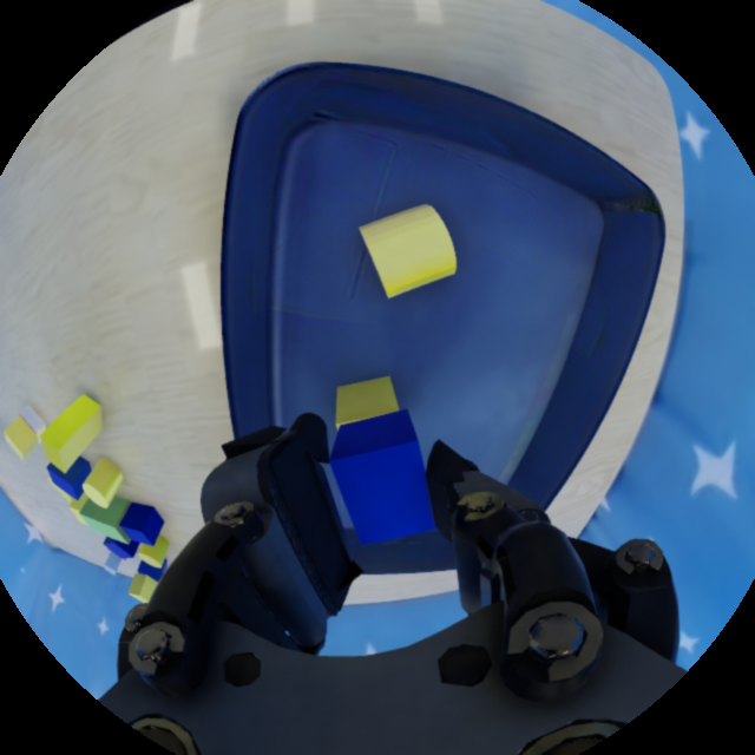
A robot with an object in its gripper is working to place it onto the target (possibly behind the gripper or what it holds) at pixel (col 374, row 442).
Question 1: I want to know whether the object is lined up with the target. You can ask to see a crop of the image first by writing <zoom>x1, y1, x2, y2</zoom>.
<zoom>300, 360, 480, 540</zoom>
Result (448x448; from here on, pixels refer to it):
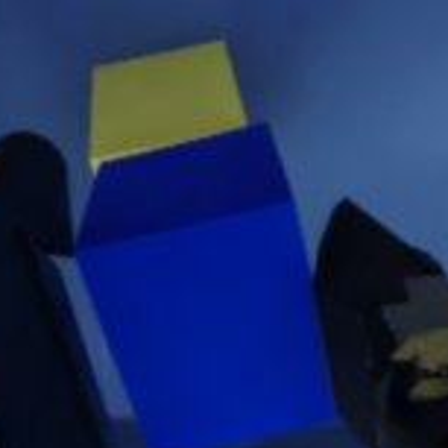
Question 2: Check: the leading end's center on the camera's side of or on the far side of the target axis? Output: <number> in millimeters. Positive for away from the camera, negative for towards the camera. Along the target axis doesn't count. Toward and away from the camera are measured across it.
-2
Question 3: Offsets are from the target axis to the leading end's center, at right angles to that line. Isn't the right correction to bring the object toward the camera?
No
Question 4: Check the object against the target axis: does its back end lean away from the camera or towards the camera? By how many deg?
Towards, 16.3°
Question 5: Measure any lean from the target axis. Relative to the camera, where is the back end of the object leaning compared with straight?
Toward the camera
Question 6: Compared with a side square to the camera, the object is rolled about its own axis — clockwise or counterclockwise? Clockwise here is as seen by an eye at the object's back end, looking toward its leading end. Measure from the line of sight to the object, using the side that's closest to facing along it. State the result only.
Counterclockwise
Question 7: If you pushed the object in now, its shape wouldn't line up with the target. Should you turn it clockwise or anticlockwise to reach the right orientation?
Turn it clockwise.
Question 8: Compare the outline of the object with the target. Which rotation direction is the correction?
Clockwise
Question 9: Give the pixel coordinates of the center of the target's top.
(185, 205)
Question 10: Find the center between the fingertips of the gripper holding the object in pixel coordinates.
(213, 285)
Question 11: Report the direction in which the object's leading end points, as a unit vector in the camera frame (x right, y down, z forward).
[-0.01, -0.20, 0.98]
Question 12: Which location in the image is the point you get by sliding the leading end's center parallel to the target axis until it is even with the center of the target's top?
(203, 193)
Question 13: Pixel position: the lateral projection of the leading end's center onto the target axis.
(191, 253)
